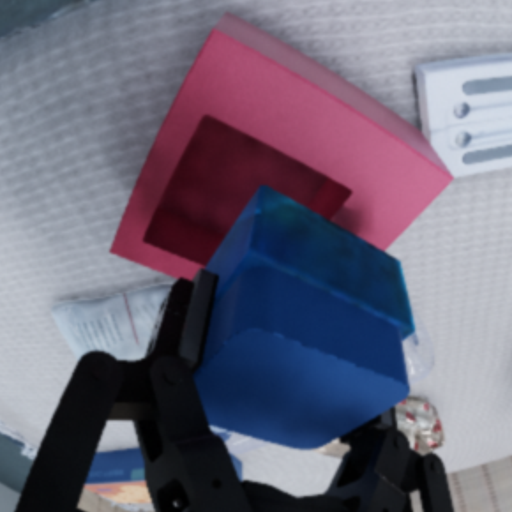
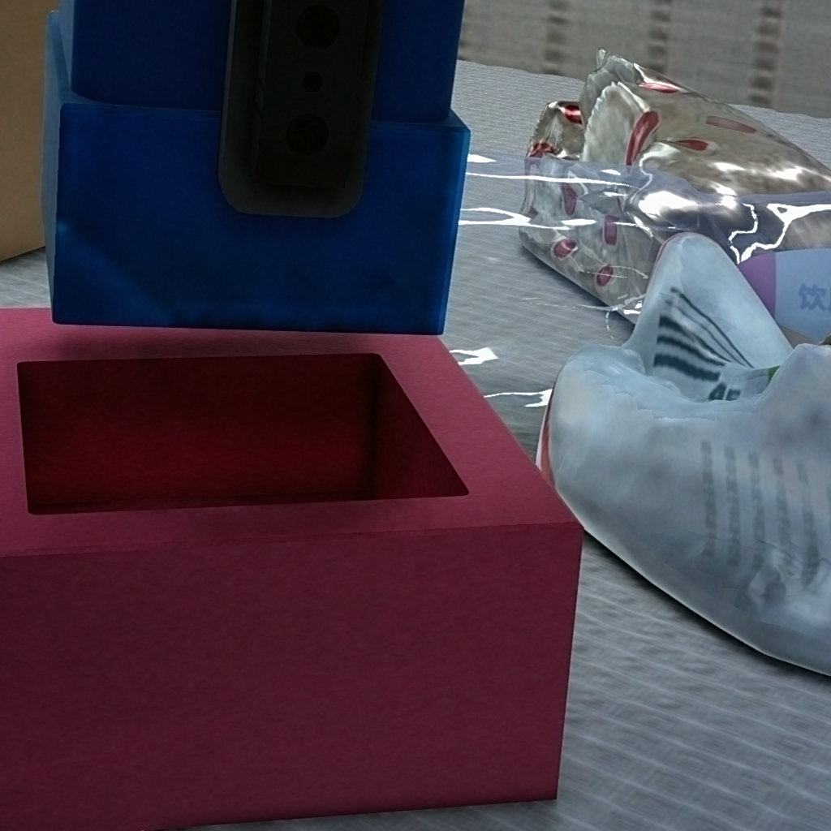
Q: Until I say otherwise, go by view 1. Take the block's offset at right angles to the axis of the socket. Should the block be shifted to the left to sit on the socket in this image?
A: Yes

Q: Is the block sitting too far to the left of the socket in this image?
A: No

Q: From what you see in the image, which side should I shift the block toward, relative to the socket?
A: The left

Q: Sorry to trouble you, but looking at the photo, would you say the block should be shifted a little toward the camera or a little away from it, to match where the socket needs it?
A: toward

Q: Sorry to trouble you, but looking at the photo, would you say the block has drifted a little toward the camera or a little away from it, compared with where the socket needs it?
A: away

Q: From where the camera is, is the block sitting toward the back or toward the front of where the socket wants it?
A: back

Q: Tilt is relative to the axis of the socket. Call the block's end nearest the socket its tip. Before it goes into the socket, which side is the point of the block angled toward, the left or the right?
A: It's angled toward the right.

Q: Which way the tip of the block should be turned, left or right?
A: It should be turned to the left.
